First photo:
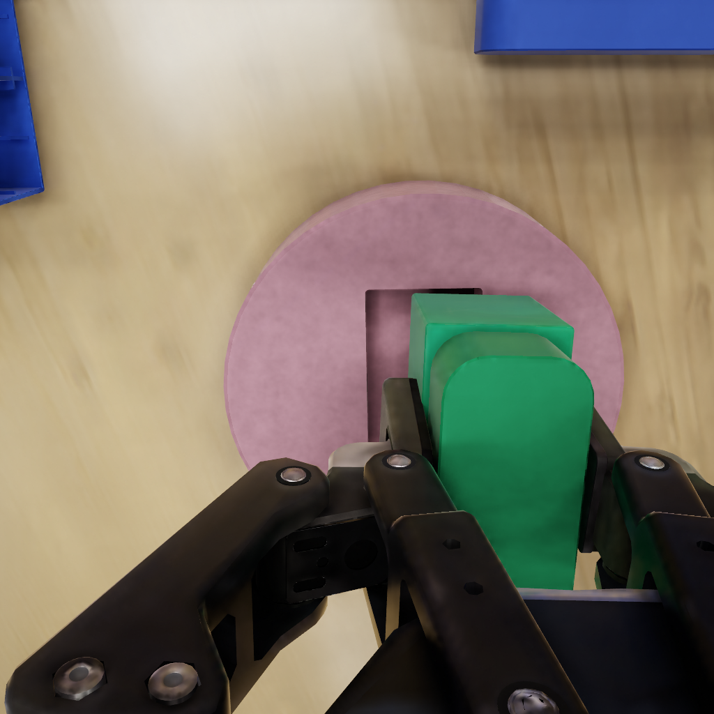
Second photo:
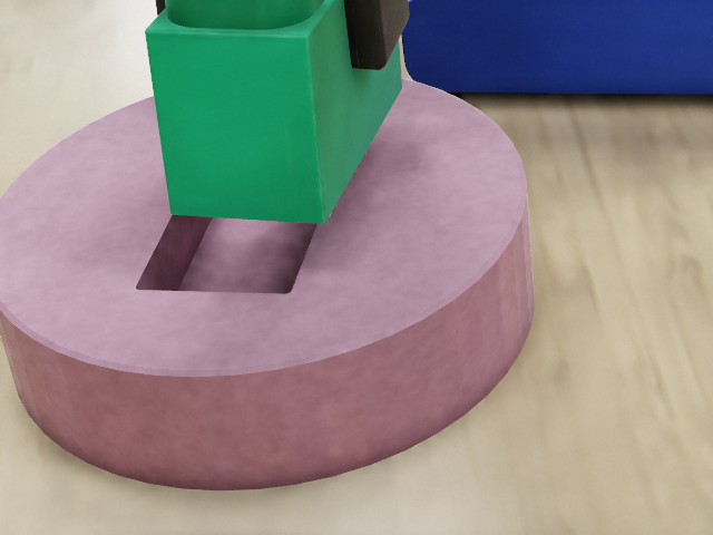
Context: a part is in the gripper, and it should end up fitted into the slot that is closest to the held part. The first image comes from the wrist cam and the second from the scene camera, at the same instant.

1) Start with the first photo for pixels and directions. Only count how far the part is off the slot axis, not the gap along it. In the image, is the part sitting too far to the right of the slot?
Yes
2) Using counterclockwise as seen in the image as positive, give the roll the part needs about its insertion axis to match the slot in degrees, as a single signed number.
3
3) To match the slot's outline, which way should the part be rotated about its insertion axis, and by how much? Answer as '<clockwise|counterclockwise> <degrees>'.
counterclockwise 3
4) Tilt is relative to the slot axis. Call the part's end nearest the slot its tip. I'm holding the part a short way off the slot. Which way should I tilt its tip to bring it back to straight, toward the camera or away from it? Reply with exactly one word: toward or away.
toward
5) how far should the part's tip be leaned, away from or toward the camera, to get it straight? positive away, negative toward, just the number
-6°
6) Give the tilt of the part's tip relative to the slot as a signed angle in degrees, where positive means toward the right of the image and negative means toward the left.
-3°
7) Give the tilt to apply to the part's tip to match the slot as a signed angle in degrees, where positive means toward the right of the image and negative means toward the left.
+3°
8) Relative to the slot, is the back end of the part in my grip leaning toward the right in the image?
Yes
